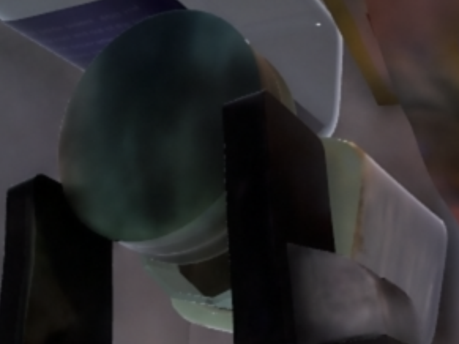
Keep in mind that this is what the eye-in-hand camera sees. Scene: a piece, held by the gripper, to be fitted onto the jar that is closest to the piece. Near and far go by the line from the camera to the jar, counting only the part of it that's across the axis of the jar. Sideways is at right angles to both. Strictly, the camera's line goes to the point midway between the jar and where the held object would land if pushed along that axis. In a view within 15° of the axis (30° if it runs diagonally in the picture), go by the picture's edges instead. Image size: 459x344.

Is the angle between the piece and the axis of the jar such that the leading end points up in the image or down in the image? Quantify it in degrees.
Down, 3°

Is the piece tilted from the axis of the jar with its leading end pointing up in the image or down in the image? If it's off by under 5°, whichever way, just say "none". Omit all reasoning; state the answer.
none
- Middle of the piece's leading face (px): (193,151)
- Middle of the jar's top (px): (208,209)
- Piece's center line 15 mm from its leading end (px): (150,121)
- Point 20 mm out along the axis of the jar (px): (150,185)
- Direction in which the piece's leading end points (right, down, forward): [0.49, 0.30, 0.82]
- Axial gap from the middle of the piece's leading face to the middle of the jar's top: 0.0103 m
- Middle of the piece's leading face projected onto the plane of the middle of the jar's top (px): (220,165)
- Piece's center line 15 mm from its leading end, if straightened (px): (147,126)
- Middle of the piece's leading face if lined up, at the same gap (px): (180,197)
